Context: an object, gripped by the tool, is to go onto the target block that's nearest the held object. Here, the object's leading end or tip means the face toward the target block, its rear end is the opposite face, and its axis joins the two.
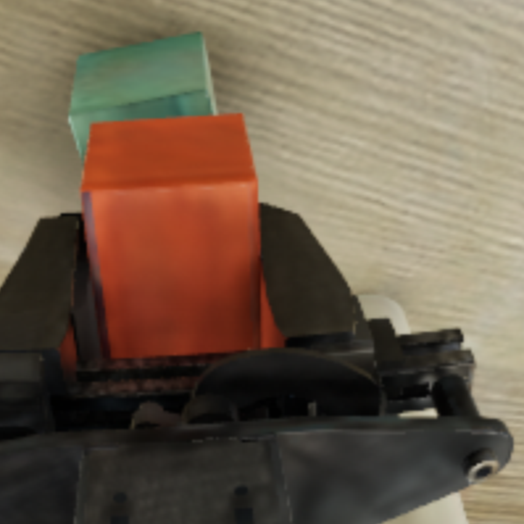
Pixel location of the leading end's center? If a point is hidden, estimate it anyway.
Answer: (176, 245)
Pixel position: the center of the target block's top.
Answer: (167, 214)
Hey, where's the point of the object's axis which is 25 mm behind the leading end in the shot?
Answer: (178, 310)
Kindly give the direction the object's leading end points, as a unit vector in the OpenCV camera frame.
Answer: [-0.01, -0.32, 0.95]
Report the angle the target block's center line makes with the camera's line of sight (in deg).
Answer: 37 deg
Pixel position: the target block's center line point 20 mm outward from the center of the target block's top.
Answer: (168, 272)
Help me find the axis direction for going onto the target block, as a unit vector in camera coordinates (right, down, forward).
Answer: [-0.01, -0.46, 0.89]
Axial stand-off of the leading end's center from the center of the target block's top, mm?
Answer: 11.7 mm
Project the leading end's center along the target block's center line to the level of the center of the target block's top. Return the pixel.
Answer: (175, 213)
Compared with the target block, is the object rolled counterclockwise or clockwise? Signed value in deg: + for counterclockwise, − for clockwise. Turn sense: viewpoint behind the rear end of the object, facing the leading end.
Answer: -9
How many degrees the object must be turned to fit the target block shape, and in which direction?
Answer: 9° counterclockwise
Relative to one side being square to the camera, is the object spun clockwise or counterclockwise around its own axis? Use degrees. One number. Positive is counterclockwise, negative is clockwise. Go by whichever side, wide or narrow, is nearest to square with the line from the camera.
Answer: 2
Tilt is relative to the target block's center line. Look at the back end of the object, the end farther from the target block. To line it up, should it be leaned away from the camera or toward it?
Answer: Away
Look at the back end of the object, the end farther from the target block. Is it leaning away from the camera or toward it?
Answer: Toward it
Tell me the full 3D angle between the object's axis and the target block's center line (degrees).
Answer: 9 deg
